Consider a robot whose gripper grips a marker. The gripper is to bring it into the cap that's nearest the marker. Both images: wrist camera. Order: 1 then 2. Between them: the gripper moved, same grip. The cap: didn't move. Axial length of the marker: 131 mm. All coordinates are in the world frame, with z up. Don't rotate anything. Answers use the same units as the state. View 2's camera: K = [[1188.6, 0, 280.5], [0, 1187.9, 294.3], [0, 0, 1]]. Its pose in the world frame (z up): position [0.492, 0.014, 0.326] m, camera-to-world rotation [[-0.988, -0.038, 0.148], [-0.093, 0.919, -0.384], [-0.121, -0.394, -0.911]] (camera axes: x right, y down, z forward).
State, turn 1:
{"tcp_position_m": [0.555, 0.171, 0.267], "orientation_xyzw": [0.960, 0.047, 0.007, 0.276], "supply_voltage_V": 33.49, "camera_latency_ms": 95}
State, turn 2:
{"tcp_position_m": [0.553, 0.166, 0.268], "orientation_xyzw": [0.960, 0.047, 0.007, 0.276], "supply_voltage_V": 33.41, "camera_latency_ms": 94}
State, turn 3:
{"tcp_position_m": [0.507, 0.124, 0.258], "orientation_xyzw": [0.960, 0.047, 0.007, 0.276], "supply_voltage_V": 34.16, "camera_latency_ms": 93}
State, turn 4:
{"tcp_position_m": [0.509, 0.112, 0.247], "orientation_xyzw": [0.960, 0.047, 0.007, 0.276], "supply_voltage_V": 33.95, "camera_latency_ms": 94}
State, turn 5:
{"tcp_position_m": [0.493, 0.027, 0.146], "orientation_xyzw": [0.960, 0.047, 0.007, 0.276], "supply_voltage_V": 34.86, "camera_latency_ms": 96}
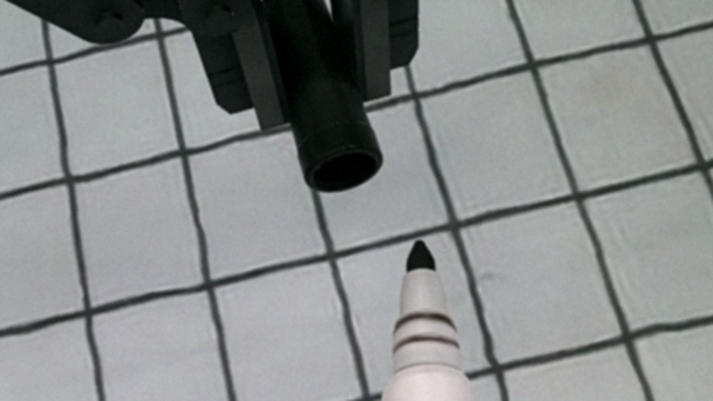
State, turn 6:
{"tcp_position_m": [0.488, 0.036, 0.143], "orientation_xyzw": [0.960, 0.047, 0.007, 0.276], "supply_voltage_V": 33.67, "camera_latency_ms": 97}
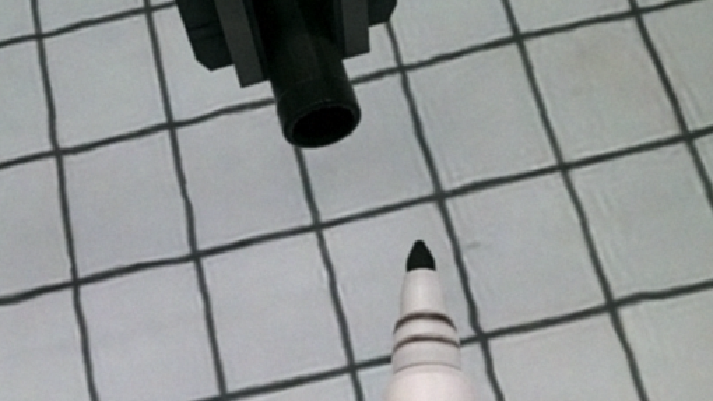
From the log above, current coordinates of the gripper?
[0.488, 0.036, 0.143]
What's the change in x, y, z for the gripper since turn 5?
[-0.005, 0.009, -0.003]
